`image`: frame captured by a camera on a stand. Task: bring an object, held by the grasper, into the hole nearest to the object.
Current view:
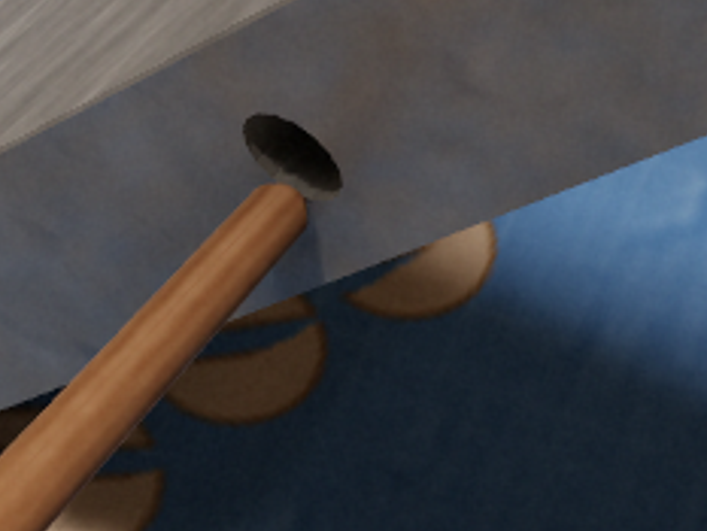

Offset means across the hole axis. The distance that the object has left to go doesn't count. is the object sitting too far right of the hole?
yes

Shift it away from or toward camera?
Toward

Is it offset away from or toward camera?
Away

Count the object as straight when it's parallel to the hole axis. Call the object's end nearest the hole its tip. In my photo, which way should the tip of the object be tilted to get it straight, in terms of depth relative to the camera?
Toward the camera

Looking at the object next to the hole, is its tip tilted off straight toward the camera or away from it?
Its tip is tilted off away from the camera.

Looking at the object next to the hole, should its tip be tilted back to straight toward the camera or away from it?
Its tip should be tilted back toward the camera.
